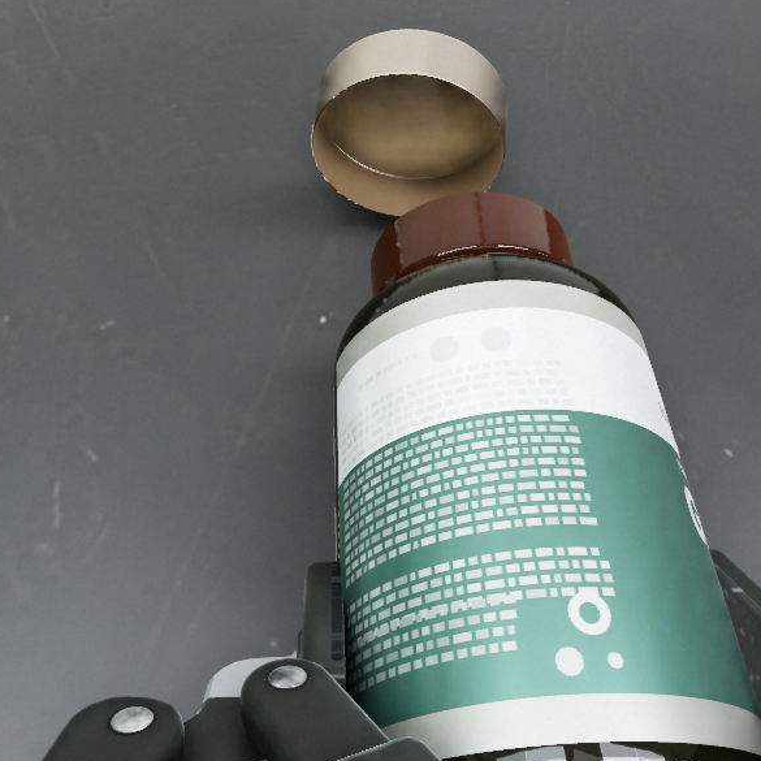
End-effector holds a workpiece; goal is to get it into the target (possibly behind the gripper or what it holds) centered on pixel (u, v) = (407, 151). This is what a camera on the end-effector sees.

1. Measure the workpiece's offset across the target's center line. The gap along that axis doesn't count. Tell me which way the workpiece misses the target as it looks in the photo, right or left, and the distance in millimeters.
Right, 17 millimeters

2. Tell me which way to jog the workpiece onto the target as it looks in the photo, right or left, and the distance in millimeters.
Left, 17 millimeters

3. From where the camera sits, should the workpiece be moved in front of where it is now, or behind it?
behind

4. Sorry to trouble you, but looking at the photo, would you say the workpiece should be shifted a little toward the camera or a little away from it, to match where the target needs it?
away

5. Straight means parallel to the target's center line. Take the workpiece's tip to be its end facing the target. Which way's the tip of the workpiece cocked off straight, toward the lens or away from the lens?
Away

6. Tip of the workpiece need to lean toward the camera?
Yes

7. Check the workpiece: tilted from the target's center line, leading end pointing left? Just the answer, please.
Yes

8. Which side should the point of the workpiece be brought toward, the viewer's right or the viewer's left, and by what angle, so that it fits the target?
The viewer's right, 8°
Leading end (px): (468, 263)
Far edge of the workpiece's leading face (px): (462, 323)
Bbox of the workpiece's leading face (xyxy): [370, 191, 567, 323]
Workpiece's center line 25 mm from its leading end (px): (482, 351)
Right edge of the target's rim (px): (503, 156)
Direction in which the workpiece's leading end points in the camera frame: [-0.03, -0.75, 0.66]
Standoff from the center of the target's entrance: 44 mm
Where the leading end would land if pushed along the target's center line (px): (472, 136)
